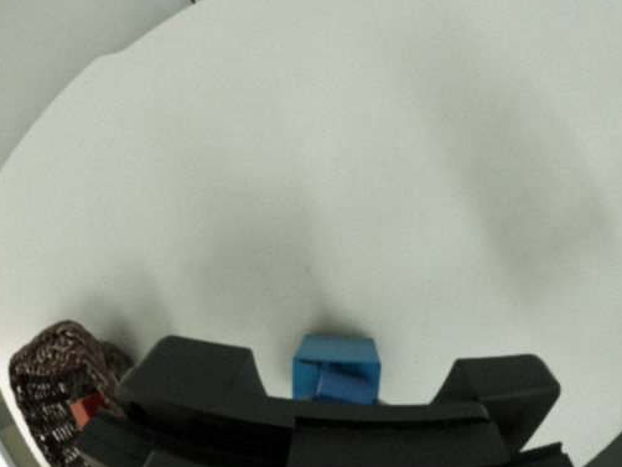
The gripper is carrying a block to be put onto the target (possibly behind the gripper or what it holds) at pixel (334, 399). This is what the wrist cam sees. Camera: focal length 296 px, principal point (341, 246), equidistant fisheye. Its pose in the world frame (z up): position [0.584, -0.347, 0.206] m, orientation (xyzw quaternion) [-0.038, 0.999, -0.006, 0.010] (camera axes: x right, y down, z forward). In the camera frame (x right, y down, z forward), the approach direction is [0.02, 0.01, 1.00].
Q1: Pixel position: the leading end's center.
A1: (342, 397)
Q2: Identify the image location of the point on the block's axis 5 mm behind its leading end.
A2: (341, 401)
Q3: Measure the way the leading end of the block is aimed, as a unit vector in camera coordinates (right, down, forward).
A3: [0.02, 0.00, 1.00]
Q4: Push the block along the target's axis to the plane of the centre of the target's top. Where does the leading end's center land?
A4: (342, 396)
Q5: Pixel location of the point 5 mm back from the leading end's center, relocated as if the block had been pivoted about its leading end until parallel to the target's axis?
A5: (341, 401)
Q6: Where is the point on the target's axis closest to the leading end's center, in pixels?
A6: (334, 400)
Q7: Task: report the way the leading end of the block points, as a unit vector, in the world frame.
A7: [0.00, -0.01, -1.00]
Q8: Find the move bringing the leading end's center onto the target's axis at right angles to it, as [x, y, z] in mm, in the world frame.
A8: [4.2, 2.5, 0.0]
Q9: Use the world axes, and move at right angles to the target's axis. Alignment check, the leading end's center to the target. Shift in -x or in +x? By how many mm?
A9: +x, 4.2 mm
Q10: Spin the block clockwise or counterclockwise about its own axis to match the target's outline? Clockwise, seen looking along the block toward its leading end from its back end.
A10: counterclockwise
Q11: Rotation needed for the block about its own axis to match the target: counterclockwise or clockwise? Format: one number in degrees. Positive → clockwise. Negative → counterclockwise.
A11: -11.8
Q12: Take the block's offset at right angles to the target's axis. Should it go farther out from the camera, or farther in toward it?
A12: Farther out from the camera, 2.4 mm.
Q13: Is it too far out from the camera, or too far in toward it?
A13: Too far in toward the camera, 2.4 mm.
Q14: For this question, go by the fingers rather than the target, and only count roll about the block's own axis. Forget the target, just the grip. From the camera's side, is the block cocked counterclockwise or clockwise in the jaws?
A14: clockwise
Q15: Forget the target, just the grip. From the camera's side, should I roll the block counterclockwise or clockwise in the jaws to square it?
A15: counterclockwise
